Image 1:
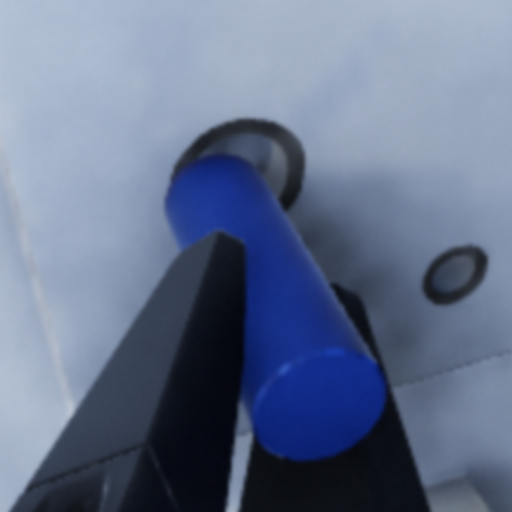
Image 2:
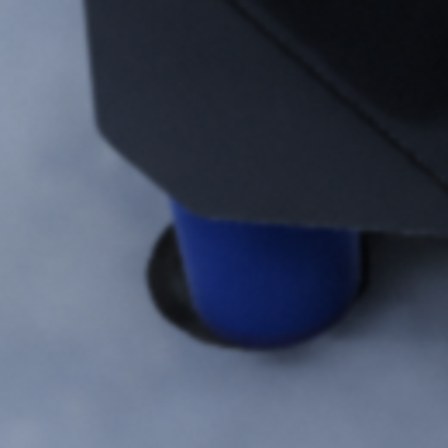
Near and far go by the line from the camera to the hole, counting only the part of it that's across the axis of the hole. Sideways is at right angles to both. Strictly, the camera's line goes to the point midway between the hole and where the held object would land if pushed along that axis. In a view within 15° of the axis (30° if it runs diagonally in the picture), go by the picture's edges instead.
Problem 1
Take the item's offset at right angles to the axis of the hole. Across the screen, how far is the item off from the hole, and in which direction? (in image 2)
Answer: 2 mm to the right
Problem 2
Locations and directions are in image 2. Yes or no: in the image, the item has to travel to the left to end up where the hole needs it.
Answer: Yes
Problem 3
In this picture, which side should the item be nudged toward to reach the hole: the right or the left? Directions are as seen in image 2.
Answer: It should be nudged toward the left.
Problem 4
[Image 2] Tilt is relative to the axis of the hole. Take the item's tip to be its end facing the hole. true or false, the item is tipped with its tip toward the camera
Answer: false
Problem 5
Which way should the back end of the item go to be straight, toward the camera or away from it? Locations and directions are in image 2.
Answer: Away from the camera, by 4°.
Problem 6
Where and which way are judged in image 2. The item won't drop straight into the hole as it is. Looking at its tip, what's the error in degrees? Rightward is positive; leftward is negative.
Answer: +4°
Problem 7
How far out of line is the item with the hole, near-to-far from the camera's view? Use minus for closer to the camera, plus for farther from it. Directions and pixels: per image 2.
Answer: -4 mm
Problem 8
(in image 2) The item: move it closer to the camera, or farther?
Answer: Farther
